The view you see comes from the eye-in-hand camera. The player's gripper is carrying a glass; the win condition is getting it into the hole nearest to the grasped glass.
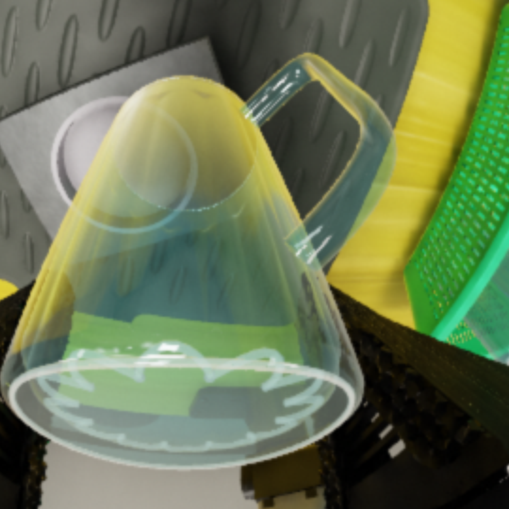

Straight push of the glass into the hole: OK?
No. Tilt the glass's back end 4° toward the camera, pivoting on its leading end. Shift the glass 30 mm left and 23 mm away from the camera. Then slide it straight in.
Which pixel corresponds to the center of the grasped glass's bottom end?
(184, 149)
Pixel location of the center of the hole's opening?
(122, 171)
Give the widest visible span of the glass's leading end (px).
149
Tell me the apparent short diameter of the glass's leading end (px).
135
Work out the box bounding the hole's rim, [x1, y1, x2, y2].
[56, 103, 191, 228]
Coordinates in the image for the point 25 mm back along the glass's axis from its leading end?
(184, 173)
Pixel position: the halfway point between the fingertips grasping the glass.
(183, 293)
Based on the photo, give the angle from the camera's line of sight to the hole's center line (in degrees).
26
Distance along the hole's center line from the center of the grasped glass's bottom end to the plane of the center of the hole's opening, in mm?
10 mm
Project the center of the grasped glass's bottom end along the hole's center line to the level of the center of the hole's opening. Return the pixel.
(184, 142)
